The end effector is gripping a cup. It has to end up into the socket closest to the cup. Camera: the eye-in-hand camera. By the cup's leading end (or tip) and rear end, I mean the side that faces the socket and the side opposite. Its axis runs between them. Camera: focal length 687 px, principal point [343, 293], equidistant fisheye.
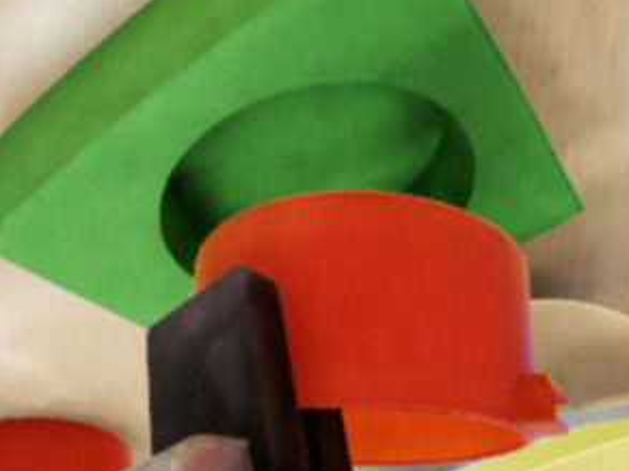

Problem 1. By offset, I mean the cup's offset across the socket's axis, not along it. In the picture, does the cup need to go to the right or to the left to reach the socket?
It needs to go to the left.

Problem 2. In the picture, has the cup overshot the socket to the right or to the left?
It has overshot to the right.

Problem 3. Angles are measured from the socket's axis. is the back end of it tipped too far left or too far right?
left

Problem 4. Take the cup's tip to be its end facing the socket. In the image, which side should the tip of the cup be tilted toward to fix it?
Left

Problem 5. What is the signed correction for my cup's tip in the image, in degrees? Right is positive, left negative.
-16.1°

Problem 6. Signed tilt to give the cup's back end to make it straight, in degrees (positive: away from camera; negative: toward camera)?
-9.9°

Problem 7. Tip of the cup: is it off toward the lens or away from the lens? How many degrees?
Toward the lens, 9.9°

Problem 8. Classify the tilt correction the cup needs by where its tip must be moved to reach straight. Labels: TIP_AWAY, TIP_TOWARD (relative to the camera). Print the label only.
TIP_AWAY
